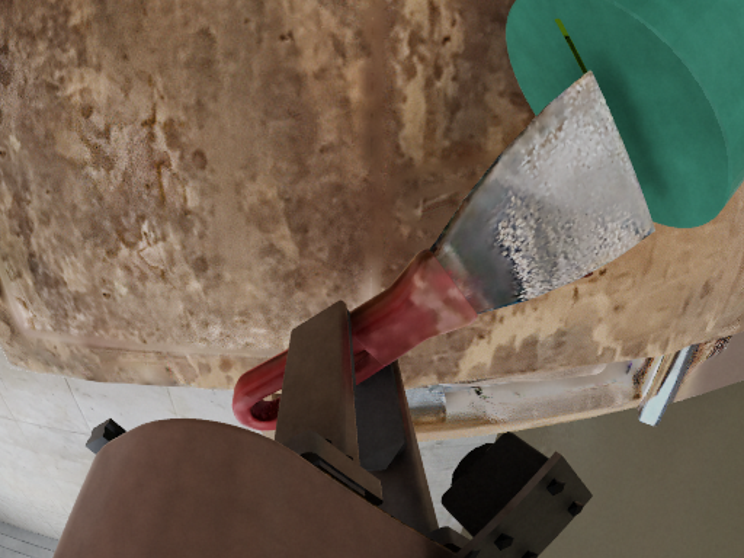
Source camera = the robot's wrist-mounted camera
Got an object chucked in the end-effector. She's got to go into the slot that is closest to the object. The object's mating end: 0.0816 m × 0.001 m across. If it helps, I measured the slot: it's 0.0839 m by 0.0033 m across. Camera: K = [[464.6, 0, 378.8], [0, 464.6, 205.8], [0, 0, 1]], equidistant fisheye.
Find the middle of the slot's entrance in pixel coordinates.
[606, 117]
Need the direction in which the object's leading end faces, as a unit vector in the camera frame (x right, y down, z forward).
[0.81, -0.57, -0.11]
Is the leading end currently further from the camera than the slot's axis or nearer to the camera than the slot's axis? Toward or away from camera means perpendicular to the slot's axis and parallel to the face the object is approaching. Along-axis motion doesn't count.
Nearer
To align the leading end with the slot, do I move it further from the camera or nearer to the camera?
Further
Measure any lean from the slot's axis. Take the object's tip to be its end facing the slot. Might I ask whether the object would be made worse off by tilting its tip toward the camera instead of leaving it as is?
Yes
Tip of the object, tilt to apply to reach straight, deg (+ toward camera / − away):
-7°
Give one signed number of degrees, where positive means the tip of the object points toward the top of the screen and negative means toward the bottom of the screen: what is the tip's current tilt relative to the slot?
-7
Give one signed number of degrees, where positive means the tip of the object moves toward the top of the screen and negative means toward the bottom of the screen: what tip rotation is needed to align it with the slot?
7
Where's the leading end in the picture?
[628, 157]
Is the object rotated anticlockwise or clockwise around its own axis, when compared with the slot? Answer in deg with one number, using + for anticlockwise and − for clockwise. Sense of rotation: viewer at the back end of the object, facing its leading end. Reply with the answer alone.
1
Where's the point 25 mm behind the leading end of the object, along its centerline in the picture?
[582, 193]
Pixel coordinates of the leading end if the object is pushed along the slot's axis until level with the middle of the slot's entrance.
[648, 137]
